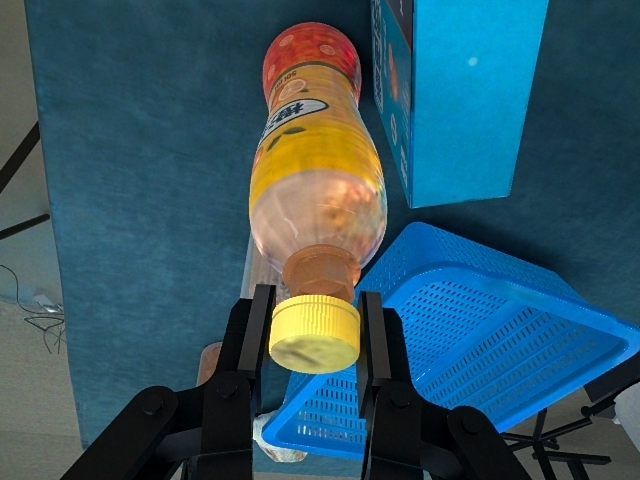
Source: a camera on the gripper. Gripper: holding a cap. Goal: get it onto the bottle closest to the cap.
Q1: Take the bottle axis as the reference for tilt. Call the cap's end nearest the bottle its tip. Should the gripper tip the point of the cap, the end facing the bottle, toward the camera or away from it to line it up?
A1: Away from it

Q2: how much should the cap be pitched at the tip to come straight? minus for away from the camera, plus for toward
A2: -6°

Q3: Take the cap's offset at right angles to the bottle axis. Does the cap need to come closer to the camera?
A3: No.

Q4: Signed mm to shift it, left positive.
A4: -2.9 mm

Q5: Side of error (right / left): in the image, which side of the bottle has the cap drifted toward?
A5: Left

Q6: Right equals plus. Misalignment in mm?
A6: -2.9 mm

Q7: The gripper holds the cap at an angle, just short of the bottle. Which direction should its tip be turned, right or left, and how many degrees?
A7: Left, 5 degrees

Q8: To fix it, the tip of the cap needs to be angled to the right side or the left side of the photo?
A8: It needs to be angled to the left side.
